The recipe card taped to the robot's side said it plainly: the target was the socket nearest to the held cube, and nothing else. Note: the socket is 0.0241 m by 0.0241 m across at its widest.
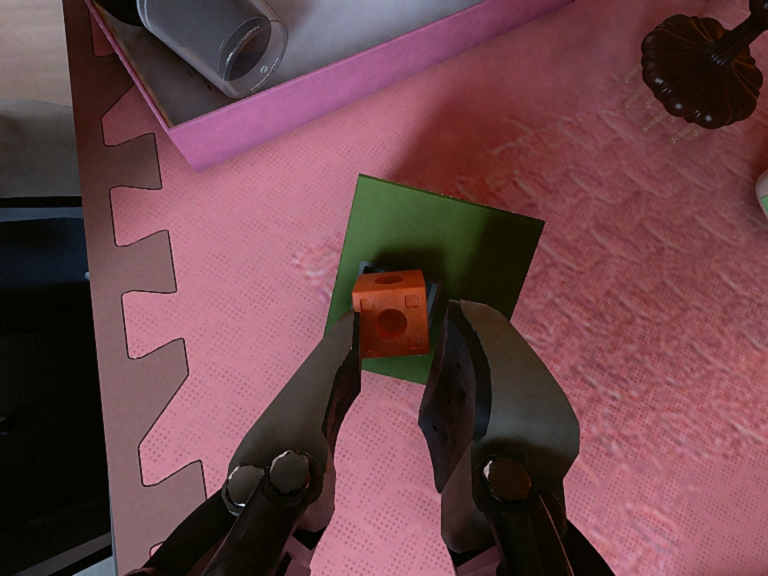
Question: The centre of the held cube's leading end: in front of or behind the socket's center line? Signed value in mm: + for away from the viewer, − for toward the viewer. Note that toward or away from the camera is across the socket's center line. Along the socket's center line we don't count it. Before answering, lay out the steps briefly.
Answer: Leading end at (392, 301), socket at (392, 309)
Gap along the axis ≈ 0.7 mm
Pushed straight in, it lands at (392, 300)
Its miss has a component of 9.1 px toward the viewer
Scale that way ≈ 2.95 px/mm
Offset = 9.1 / 2.95 = 3.1 mm
Final answer: -3.1
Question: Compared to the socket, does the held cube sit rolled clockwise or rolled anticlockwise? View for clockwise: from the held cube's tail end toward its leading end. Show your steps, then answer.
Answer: Across its leading end, its midline runs from (362, 303) to (423, 299)
Matched to the socket, that would run from (362, 294) to (422, 308)
So it's rolled about 19° anticlockwise
Final answer: anticlockwise
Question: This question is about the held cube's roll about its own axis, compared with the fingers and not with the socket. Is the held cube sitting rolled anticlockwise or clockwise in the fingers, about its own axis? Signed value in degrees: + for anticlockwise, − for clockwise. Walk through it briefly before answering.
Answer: Across its leading end, its midline runs from (362, 303) to (423, 299)
Square in the fingers, that would run from (361, 299) to (423, 303)
So it's rolled about 8° anticlockwise
Final answer: +8
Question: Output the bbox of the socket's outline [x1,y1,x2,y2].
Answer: [347, 265, 438, 351]
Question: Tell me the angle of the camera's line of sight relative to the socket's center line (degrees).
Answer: 19 deg
